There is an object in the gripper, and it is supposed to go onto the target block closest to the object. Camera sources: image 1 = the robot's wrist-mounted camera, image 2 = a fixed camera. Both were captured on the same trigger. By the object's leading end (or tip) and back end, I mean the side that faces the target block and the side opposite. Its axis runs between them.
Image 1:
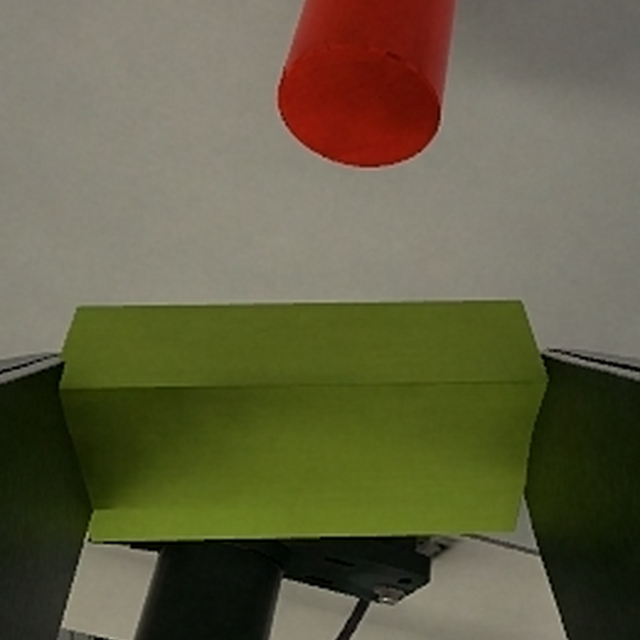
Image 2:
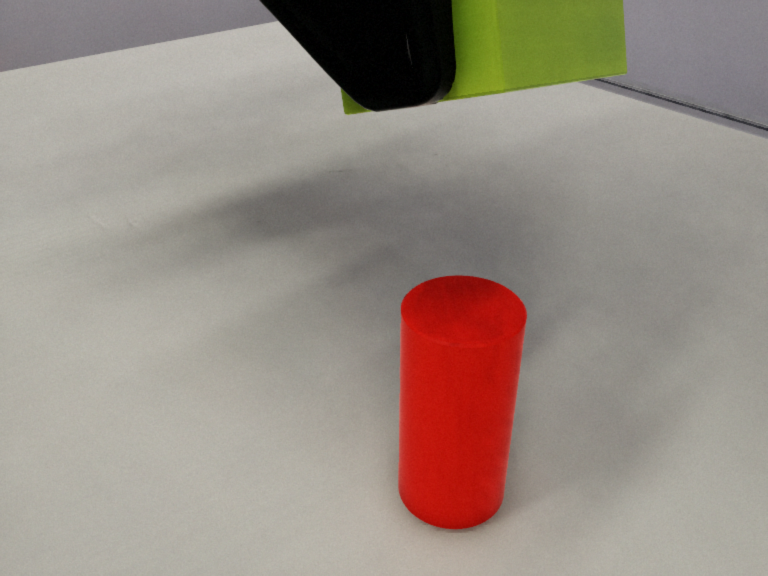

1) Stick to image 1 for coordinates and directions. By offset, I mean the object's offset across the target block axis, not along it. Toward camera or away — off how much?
3.8 mm away from the camera.

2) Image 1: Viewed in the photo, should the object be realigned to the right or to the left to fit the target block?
Left

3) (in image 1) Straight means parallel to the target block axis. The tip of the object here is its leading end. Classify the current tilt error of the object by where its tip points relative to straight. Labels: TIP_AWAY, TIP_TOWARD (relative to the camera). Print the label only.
TIP_AWAY

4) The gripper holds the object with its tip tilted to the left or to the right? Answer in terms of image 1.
The tip is tilted to the left.

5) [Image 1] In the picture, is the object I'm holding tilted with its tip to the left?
Yes

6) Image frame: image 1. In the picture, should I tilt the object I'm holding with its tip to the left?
No
